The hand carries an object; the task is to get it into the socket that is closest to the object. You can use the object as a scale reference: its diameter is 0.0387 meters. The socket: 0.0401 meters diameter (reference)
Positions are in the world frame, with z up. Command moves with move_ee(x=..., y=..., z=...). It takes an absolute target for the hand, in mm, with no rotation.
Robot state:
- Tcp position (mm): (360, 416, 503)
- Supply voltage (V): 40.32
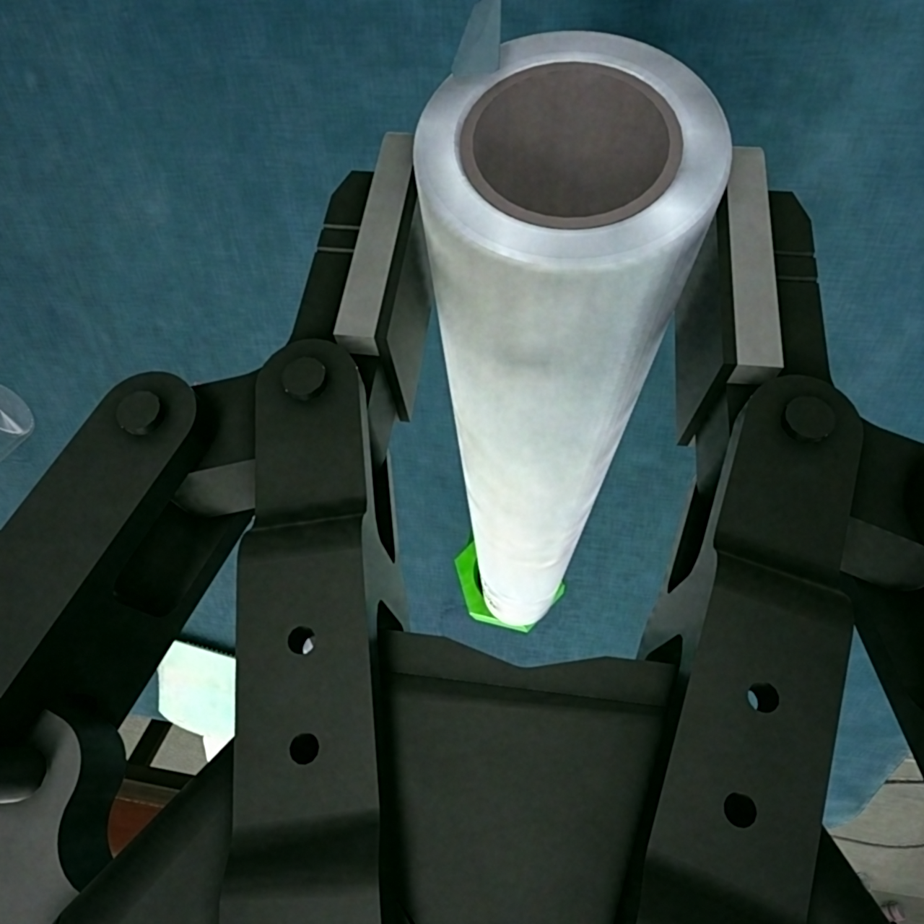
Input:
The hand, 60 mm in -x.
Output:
move_ee(x=300, y=416, z=503)
